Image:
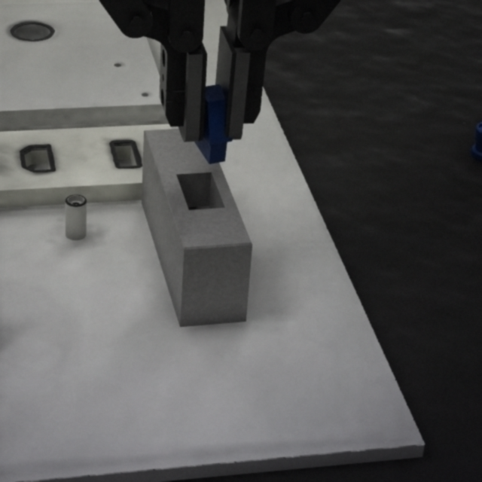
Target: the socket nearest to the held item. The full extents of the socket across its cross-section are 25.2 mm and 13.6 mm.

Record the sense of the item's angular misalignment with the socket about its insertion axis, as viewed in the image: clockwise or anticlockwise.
anticlockwise

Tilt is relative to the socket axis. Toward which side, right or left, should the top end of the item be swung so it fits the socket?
left

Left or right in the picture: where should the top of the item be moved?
Left

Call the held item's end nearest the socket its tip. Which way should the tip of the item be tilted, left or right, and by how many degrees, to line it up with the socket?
Right, 2 degrees

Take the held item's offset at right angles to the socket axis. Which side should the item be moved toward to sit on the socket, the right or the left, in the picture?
left

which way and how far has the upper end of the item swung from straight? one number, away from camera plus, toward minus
-6°

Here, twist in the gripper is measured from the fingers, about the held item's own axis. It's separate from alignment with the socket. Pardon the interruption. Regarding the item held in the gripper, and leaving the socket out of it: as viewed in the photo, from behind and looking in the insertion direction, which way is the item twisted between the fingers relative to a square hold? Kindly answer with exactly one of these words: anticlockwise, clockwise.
anticlockwise

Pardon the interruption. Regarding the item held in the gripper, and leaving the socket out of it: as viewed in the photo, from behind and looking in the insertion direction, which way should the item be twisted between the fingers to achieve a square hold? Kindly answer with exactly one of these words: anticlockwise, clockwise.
clockwise

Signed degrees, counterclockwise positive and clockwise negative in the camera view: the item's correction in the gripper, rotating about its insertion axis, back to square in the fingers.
-12°

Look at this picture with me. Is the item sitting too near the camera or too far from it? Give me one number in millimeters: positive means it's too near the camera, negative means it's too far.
-10 mm
